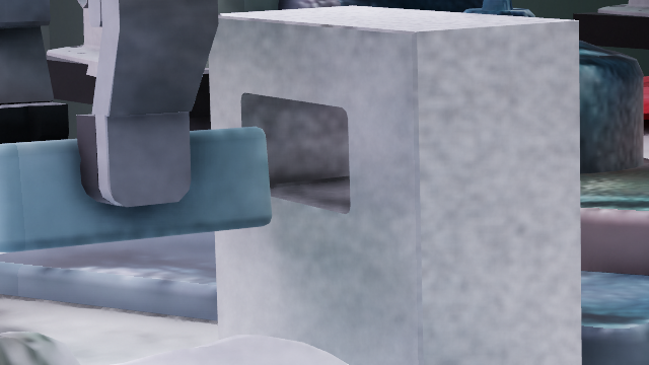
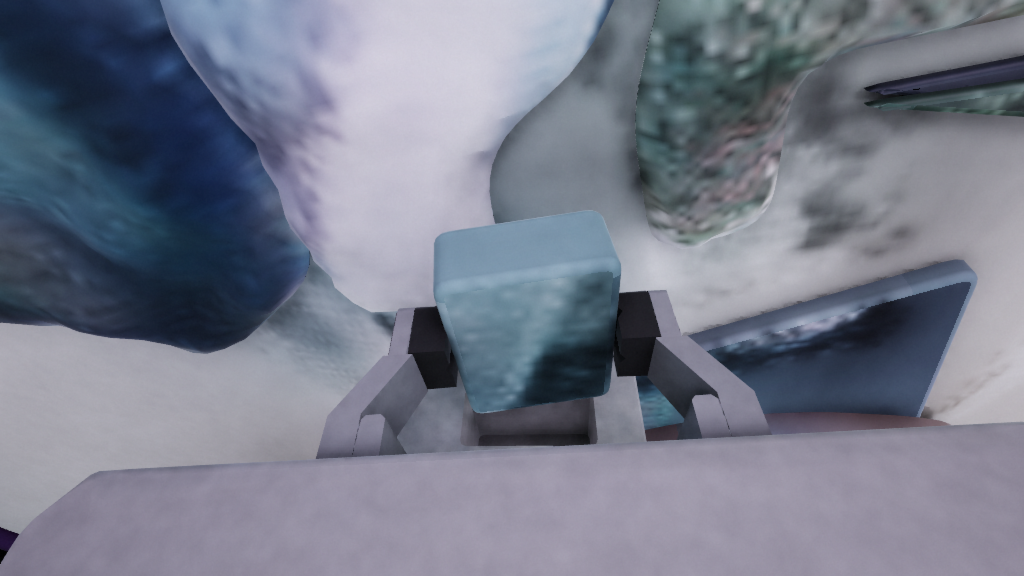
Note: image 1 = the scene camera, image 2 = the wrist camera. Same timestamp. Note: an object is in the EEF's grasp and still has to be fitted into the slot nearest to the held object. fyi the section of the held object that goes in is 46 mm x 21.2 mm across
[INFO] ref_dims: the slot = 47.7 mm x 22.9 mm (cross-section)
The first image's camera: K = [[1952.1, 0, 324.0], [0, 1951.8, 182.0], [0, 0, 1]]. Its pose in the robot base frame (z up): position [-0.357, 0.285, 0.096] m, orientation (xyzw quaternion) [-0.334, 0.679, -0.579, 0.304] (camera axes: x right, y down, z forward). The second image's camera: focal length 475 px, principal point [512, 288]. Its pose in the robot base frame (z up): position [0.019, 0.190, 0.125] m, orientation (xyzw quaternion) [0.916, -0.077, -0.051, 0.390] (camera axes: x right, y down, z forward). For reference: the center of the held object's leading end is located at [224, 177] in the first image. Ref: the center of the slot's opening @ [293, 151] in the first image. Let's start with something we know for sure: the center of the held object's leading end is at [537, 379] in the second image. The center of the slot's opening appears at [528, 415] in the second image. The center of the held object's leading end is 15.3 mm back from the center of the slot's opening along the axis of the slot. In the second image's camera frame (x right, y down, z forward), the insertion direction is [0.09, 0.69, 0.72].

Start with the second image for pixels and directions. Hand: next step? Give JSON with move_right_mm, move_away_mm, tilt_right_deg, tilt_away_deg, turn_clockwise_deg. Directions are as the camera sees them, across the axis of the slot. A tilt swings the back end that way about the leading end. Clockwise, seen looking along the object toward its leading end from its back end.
{"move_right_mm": -4.4, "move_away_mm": -4.5, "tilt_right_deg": 1, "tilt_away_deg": 1, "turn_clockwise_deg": 8}

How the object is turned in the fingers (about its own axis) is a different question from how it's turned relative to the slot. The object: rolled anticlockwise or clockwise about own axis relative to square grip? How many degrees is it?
5° anticlockwise
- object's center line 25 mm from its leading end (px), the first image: [122, 186]
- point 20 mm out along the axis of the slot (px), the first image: [213, 159]
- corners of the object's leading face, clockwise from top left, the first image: [175, 135], [270, 126], [278, 224], [182, 224]
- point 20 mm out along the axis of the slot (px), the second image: [524, 385]
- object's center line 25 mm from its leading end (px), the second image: [531, 336]
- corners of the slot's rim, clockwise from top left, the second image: [465, 388], [592, 386], [598, 445], [459, 446]
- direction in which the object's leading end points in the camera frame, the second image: [0.11, 0.67, 0.73]
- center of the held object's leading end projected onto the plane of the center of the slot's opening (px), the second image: [539, 403]
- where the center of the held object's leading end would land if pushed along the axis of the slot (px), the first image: [284, 171]

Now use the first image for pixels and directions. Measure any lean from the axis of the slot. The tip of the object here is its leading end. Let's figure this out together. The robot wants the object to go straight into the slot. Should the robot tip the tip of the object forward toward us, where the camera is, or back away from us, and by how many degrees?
Forward toward us, 2 degrees.

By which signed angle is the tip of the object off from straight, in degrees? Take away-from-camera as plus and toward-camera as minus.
+2°
